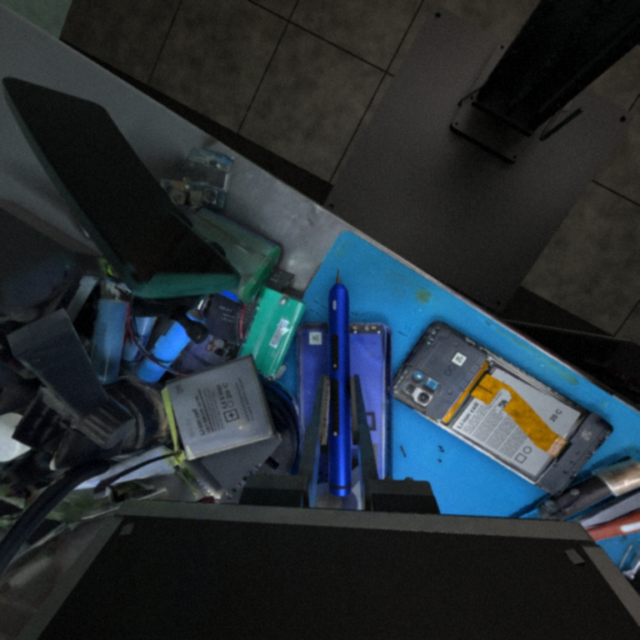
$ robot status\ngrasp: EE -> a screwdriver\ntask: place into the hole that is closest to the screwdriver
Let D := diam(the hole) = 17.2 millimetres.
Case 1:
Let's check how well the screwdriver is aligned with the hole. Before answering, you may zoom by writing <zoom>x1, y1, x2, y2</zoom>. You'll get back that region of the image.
<zoom>290, 410, 420, 540</zoom>
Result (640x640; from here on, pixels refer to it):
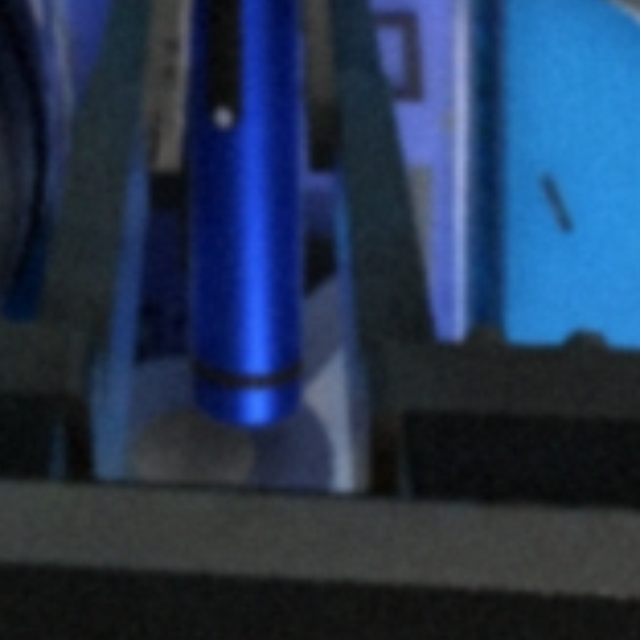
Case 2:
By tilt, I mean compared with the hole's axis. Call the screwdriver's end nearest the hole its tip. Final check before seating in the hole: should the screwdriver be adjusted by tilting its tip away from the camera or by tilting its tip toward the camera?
It should be adjusted by tilting its tip 13° away from the camera.
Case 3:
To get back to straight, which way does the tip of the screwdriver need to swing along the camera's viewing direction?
Away from the camera
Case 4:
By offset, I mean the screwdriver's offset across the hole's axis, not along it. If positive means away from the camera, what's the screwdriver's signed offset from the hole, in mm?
+4 mm
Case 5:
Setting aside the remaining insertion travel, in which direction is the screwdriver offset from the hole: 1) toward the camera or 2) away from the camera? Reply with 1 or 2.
2
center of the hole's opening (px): (193,452)
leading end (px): (247,405)
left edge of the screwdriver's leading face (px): (191,404)
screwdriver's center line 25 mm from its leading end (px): (245,223)
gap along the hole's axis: 4 mm
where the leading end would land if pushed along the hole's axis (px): (247,432)
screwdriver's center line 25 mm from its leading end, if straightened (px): (244,242)
